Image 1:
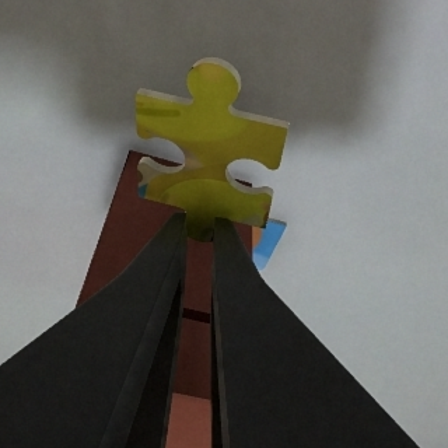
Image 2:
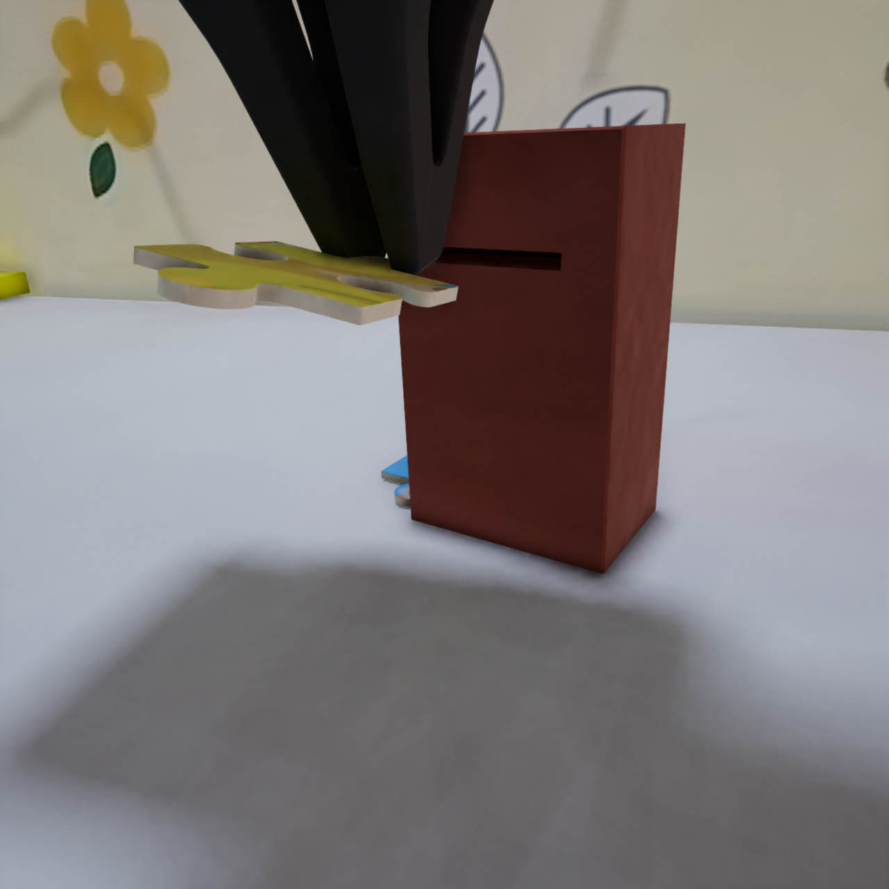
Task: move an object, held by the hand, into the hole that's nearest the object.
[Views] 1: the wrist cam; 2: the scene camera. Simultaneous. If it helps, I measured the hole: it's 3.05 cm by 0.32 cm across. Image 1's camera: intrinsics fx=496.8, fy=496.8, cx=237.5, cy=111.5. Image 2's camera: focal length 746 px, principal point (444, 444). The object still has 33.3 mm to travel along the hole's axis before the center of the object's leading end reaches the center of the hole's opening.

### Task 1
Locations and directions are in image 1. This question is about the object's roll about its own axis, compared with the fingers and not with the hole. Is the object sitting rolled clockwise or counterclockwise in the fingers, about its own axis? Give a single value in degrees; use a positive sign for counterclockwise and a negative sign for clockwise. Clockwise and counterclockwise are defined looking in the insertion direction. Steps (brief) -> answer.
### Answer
Across its leading end, its midline runs from (185, 234) to (213, 241)
Square in the fingers, that would run from (184, 237) to (214, 239)
So it's rolled about 13° clockwise
Final answer: -13
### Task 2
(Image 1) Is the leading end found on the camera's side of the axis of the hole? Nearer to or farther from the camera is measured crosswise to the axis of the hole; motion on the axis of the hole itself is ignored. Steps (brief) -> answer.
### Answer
Image 1: leading end at (199, 238), hole at (175, 310)
Image 2: leading end at (393, 266), hole at (488, 257)
Let g be the gap along the axis, d the offset away from image 1's camera, and s the offset to the right in image 1
s ≈ -1.5 mm
In image 1 it looks 16.6 mm out along the axis: 0.6 g + 0.8 d + 0.01 s = 16.6
In image 2 it looks -2.9 mm across the axis (down is positive): 0.87 d - 0.49 s = -2.9
Solving: g = 33.3 mm, d = -4.2 mm
Final answer: yes
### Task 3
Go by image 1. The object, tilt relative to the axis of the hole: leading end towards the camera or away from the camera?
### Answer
away
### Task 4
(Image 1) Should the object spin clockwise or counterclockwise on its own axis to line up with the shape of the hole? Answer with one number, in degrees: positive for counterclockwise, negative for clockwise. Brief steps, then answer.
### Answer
Across its leading end, its midline runs from (185, 234) to (213, 241)
Matched to the hole, that would run from (185, 236) to (214, 239)
So it's rolled about 10° clockwise
Final answer: +10
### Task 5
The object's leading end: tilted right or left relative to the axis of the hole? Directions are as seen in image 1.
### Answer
right
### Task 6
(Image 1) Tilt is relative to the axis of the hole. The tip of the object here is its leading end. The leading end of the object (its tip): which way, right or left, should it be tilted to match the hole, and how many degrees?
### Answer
Left, 11°
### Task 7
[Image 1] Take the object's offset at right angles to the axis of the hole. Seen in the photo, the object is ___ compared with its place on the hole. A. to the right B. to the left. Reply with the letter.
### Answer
B
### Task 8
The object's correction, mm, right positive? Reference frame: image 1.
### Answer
1.5 mm
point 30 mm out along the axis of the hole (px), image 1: (206, 238)
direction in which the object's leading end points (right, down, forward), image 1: [-0.10, 0.77, 0.63]
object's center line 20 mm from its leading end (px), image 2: (330, 273)
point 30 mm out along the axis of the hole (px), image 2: (395, 285)
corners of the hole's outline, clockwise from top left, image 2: (423, 245), (561, 252), (560, 270), (423, 262)
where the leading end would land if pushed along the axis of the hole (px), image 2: (499, 238)
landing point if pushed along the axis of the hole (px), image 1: (164, 320)
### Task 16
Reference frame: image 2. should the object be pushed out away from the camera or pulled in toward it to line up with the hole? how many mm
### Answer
pushed out away from the camera, 3.3 mm
